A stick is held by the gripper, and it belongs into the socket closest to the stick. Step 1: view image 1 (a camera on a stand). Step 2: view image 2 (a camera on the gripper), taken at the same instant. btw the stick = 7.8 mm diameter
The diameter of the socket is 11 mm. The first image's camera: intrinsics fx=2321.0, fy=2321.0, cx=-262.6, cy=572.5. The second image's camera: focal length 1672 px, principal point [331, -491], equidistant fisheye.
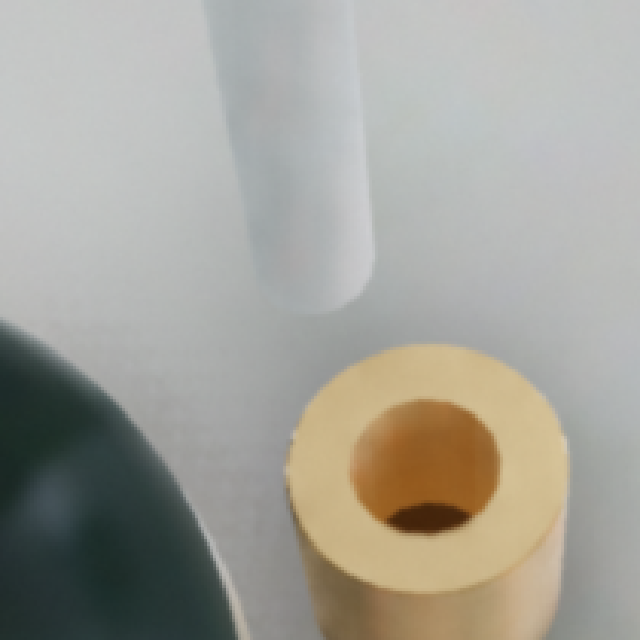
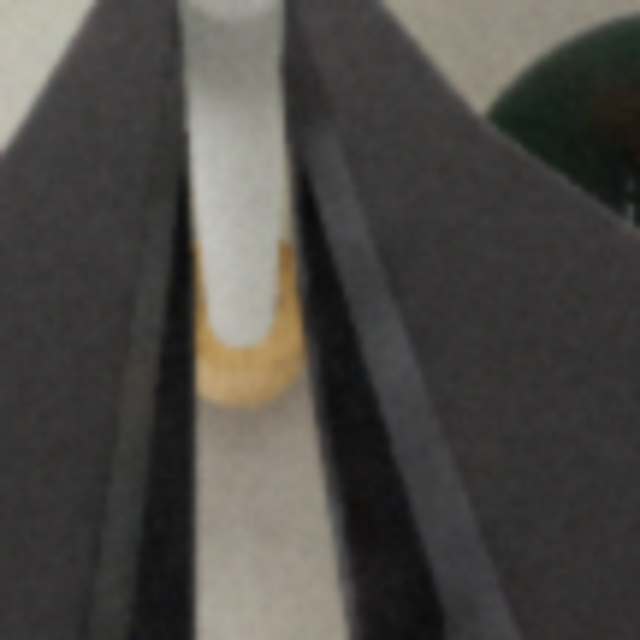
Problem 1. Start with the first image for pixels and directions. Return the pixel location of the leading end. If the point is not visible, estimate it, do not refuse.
[314, 266]
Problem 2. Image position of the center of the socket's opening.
[424, 466]
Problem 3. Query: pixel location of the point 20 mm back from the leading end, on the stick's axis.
[292, 116]
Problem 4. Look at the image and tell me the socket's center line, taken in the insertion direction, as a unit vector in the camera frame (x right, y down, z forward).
[0.29, 0.33, 0.90]
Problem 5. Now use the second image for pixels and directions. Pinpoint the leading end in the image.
[241, 317]
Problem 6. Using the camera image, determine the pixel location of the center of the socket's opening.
[240, 299]
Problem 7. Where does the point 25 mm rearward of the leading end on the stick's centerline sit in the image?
[240, 267]
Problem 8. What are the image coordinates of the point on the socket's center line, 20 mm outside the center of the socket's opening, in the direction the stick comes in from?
[241, 262]
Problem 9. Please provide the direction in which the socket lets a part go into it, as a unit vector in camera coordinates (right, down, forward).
[-0.05, 0.65, 0.76]
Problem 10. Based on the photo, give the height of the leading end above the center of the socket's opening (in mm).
24.7
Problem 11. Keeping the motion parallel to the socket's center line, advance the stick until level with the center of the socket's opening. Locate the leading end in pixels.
[240, 357]
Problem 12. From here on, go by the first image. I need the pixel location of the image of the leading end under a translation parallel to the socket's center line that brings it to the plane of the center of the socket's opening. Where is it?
[335, 408]
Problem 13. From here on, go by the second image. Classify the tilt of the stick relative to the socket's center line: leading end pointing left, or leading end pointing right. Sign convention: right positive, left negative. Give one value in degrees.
1
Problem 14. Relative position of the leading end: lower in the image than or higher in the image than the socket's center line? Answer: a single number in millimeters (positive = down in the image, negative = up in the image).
8.3
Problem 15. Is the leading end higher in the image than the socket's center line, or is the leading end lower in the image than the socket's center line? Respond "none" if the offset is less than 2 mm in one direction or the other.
Lower
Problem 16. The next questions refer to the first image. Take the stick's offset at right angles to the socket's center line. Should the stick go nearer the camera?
Yes
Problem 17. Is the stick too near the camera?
No
